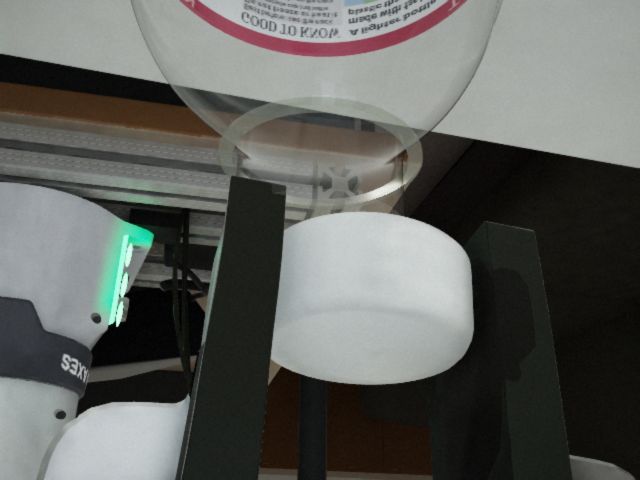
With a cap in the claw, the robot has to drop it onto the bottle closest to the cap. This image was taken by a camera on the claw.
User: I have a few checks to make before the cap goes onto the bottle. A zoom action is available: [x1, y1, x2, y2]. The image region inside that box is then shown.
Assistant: [210, 40, 590, 420]
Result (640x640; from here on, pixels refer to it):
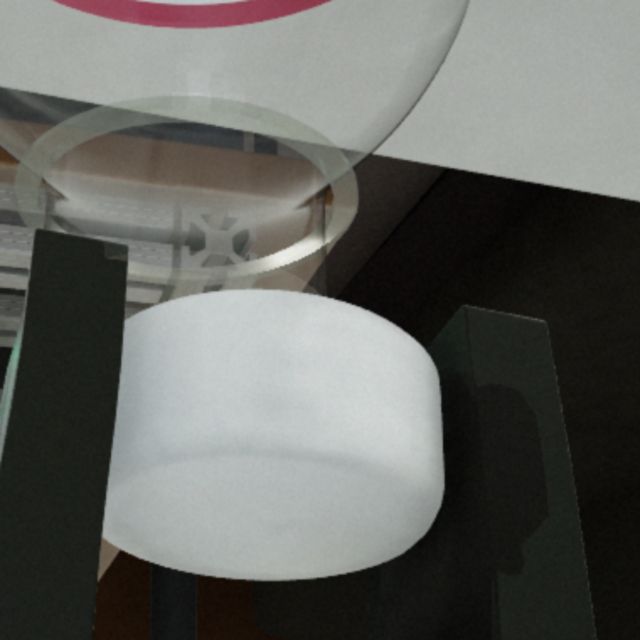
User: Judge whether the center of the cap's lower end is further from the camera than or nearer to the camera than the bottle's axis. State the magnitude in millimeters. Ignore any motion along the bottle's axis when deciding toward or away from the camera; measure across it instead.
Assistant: 5.5 mm further
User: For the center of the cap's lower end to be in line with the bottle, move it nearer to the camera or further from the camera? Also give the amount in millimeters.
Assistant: 5.5 mm nearer
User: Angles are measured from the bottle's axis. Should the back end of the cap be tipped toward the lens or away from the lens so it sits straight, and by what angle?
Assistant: Away from the lens, 8°
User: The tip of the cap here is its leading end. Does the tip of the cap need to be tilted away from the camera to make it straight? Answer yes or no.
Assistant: no
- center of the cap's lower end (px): (258, 388)
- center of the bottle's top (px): (182, 320)
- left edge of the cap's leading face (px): (83, 381)
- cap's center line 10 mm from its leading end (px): (255, 502)
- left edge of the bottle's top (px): (38, 319)
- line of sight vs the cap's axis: 60°
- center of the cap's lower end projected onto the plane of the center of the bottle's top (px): (258, 349)
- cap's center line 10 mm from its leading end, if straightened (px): (259, 509)
